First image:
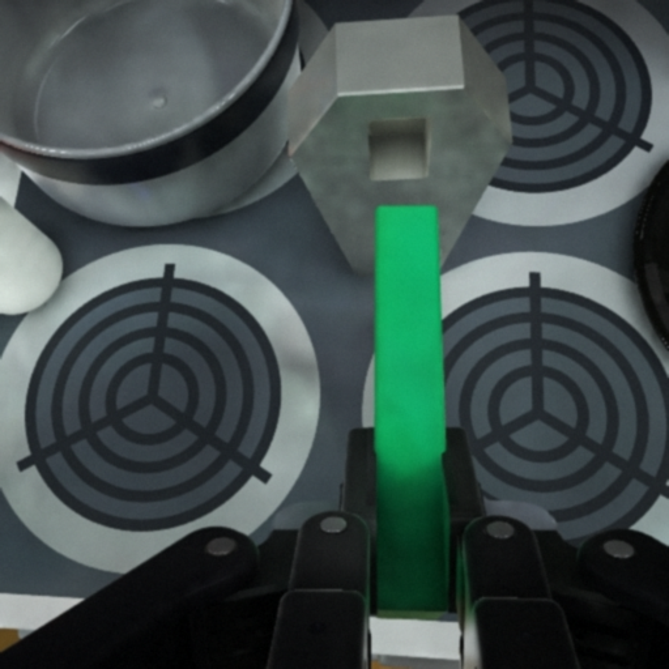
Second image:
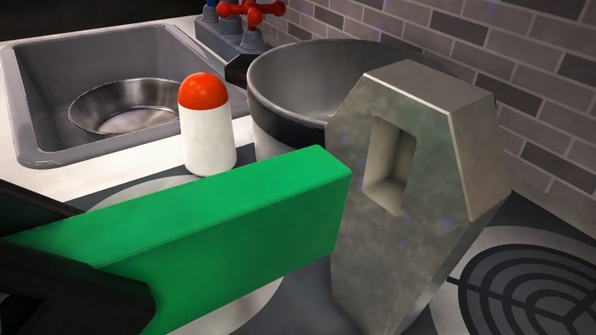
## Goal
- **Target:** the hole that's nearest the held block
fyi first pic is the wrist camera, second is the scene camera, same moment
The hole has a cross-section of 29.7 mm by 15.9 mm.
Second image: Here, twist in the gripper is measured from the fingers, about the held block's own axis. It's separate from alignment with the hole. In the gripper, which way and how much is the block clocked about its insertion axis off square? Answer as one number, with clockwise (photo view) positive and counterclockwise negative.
2°
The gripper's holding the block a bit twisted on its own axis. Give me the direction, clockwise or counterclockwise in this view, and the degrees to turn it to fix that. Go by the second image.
Counterclockwise, 2°
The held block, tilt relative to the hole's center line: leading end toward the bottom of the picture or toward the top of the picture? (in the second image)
down
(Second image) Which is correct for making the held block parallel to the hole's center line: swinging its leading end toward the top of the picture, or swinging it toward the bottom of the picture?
up
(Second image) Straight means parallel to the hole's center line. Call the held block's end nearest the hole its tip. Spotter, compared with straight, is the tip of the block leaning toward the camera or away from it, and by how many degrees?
Away from the camera, 2°
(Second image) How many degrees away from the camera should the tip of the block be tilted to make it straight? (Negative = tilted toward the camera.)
-2°
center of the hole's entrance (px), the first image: [399, 150]
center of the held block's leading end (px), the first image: [404, 234]
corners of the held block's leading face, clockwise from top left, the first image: [374, 203], [438, 203], [430, 261], [374, 261]
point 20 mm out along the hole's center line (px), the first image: [403, 220]
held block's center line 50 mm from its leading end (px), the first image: [407, 428]
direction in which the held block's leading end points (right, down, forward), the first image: [0.02, -0.92, 0.39]
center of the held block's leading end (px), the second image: [327, 198]
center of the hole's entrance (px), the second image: [386, 167]
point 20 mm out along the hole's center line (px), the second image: [338, 192]
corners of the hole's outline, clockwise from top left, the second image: [374, 114], [417, 137], [397, 218], [361, 191]
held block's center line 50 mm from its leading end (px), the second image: [142, 272]
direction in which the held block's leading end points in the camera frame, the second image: [0.80, -0.26, 0.53]
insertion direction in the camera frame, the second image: [0.78, -0.35, 0.51]
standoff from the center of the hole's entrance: 23.9 mm
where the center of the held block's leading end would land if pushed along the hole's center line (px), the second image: [386, 168]
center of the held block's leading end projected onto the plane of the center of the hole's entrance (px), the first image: [399, 150]
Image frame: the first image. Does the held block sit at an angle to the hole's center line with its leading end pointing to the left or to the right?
right
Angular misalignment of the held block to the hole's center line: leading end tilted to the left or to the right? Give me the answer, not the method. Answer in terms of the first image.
right
